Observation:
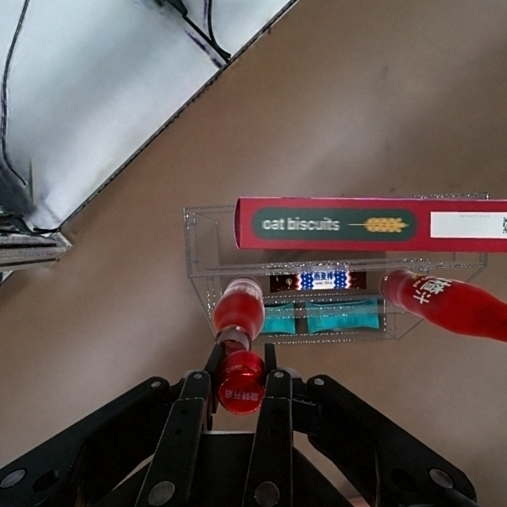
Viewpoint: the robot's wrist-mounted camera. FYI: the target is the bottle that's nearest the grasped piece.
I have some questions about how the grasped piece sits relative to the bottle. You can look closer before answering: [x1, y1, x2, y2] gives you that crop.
[180, 300, 300, 420]
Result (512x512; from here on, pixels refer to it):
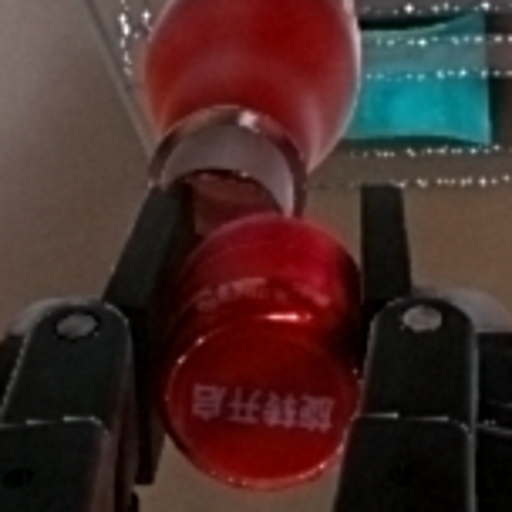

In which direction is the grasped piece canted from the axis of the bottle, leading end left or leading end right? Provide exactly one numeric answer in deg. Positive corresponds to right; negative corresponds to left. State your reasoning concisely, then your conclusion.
Leading end at (271, 301)
10 mm back along its center line: (267, 352)
If it were straight, that would be at (266, 345)
The difference has a component of 1.8 px right
At about 7.41 px/mm, that's 1.8 / 7.41 = 0.2 mm
Its back end leans asin(0.2 / 10) = 1° that way, so its leading end points left
=> -1

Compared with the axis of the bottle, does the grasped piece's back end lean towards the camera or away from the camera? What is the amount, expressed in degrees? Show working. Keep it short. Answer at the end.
If it were straight, the grasped piece would be seen about 32° from end-on
It's seen about 38° from end-on
Its back end leans 38 - 32 = 6° away from the camera, so its leading end points towards the camera
=> away, 6°

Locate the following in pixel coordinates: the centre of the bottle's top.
(215, 238)

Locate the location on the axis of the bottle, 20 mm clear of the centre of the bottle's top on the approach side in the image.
(198, 315)

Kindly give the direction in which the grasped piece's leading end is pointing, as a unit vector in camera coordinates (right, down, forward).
[0.01, -0.17, 0.99]

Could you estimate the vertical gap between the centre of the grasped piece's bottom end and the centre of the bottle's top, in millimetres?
14.6 mm

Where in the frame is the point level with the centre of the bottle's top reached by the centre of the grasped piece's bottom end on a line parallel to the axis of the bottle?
(277, 246)
